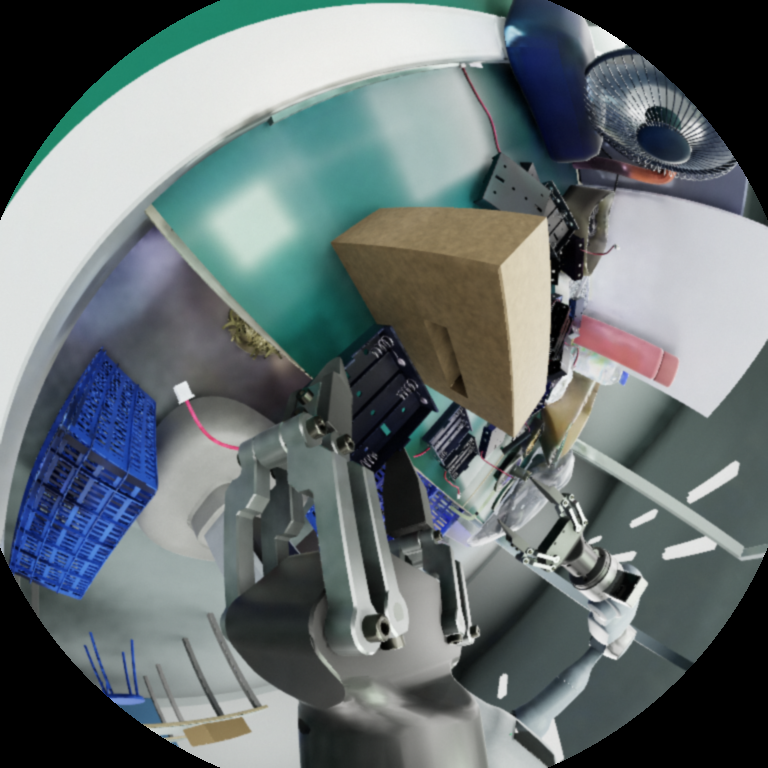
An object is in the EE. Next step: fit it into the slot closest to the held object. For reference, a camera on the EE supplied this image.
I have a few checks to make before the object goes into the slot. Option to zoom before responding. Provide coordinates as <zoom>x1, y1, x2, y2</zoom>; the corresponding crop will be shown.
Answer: <zoom>280, 280, 520, 520</zoom>
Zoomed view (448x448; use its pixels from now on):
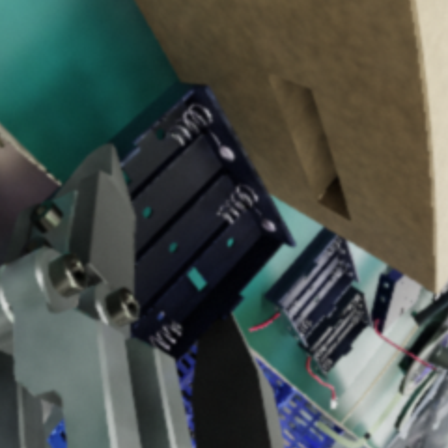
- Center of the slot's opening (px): [314, 154]
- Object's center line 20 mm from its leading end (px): [197, 213]
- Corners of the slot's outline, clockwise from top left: [265, 71], [311, 89], [351, 221], [316, 201]
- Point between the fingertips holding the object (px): [163, 225]
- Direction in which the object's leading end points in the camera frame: [0.67, -0.68, 0.30]
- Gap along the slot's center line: 18.9 mm
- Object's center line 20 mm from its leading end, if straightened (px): [196, 215]
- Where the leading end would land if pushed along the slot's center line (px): [283, 124]
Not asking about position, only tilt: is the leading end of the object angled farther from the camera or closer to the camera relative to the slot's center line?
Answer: Farther
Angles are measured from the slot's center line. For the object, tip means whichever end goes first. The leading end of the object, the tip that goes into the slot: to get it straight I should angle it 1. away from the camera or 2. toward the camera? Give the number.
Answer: 2
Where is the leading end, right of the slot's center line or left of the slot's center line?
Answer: Left
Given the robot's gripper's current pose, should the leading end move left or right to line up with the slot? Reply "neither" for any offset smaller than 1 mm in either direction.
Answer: Right
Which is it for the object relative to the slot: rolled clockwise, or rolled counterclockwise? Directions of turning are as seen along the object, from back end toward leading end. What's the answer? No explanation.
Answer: Counterclockwise
